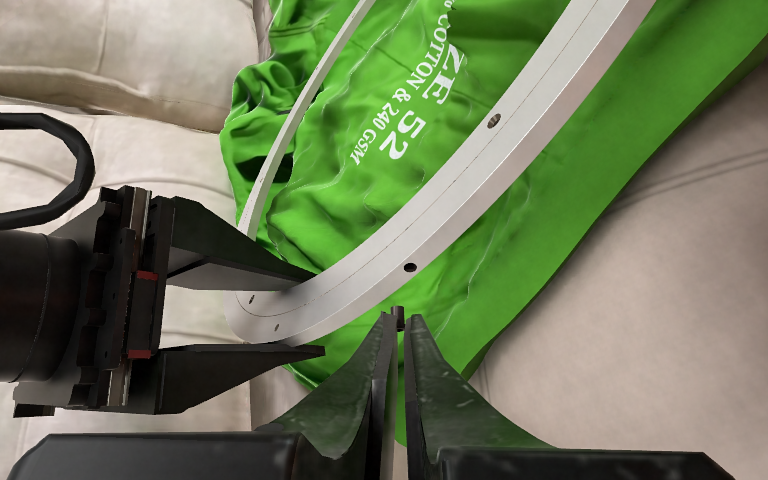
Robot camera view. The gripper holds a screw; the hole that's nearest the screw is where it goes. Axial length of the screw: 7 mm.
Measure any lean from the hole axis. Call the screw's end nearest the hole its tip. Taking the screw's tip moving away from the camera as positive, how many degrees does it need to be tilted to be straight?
22°
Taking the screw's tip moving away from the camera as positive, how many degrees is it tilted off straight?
-22°
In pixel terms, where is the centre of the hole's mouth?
[410, 267]
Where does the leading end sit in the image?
[397, 307]
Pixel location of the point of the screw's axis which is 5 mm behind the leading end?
[397, 323]
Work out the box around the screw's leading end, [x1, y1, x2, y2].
[390, 305, 403, 310]
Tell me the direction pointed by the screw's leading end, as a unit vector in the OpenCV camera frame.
[-0.03, -0.89, 0.46]
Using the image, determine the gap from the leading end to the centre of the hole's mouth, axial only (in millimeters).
17.4
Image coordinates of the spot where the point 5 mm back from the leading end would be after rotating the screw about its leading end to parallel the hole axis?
[397, 320]
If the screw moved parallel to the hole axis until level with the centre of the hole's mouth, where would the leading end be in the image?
[395, 268]
